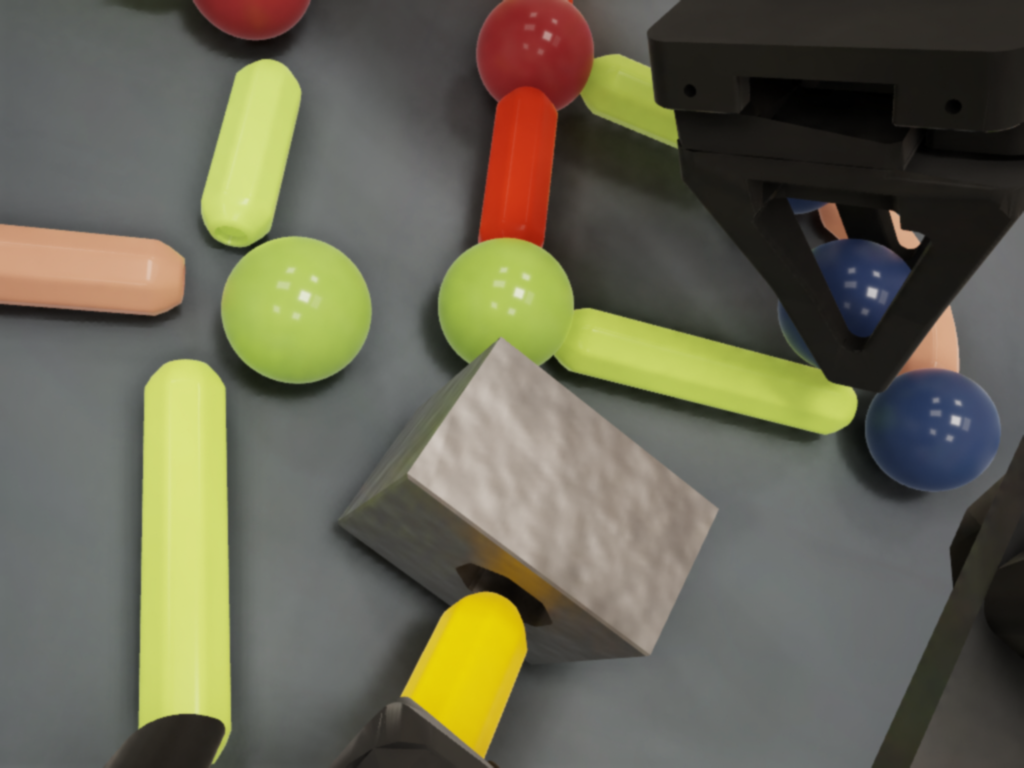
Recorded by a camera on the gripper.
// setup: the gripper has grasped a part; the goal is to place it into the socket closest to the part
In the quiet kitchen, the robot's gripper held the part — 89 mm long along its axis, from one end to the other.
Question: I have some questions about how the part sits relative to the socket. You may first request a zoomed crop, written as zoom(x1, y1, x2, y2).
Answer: zoom(430, 528, 670, 768)
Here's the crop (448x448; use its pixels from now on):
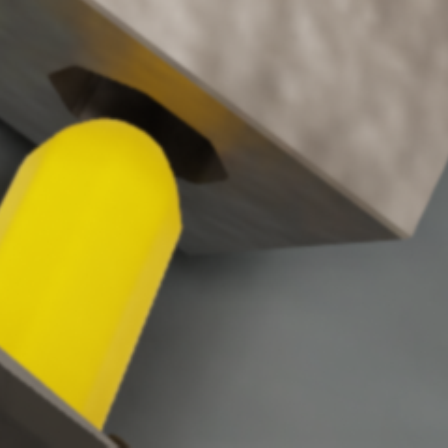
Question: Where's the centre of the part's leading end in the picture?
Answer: (121, 152)
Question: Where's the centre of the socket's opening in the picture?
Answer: (137, 126)
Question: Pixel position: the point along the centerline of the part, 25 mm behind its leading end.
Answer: (37, 336)
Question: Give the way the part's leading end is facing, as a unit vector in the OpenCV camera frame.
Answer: [0.33, -0.57, 0.76]
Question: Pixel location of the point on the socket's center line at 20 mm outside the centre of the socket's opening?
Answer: (46, 284)
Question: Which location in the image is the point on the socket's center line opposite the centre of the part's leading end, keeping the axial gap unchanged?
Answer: (124, 148)
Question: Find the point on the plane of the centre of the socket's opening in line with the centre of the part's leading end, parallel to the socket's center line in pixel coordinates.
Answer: (134, 130)
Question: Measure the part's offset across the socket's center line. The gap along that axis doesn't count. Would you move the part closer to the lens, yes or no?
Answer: Yes
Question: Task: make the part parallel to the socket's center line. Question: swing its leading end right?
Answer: yes
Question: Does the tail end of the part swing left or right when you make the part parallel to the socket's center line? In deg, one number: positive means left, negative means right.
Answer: +4
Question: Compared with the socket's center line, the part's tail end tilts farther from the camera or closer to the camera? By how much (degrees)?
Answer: closer, 21°
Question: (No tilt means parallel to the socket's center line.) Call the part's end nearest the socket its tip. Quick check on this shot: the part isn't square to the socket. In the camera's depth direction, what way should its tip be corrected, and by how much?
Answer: Toward the camera, 21°
